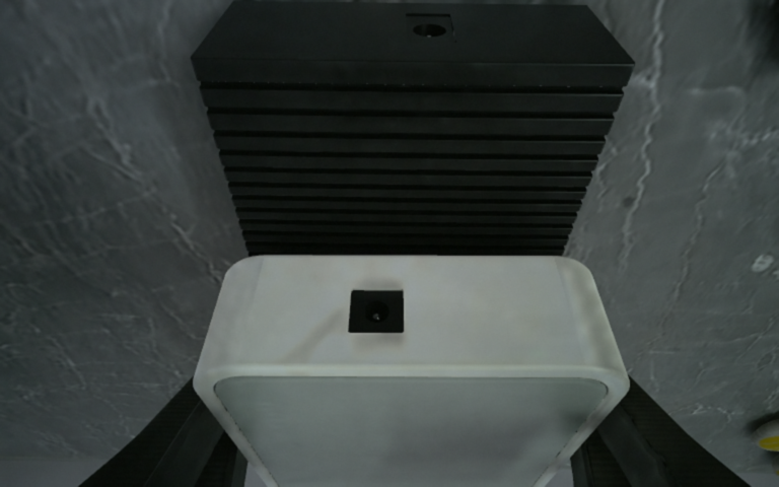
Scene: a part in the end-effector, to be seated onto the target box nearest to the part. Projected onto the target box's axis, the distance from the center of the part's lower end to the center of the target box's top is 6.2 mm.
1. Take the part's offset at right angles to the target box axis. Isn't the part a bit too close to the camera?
No
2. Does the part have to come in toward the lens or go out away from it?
in
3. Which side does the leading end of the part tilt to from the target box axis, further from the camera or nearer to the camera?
Nearer
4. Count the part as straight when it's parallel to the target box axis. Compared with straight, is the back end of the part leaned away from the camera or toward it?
Away from the camera
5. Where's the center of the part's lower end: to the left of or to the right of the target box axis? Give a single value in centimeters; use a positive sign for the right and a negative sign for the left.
0.07
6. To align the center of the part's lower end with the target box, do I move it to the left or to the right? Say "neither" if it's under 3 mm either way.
neither
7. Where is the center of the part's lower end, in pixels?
(404, 377)
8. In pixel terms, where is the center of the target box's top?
(401, 334)
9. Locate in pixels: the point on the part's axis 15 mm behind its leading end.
(404, 437)
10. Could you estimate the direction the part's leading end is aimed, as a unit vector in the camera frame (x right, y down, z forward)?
[0.01, -0.75, 0.66]
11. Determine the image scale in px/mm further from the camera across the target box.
2.3
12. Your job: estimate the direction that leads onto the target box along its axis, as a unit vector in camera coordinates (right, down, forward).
[0.02, -0.70, 0.71]
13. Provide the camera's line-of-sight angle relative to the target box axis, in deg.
55
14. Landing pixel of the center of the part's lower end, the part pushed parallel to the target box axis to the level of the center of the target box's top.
(404, 356)
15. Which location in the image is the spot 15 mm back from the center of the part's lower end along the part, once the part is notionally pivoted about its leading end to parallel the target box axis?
(404, 435)
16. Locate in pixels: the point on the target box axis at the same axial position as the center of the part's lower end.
(401, 355)
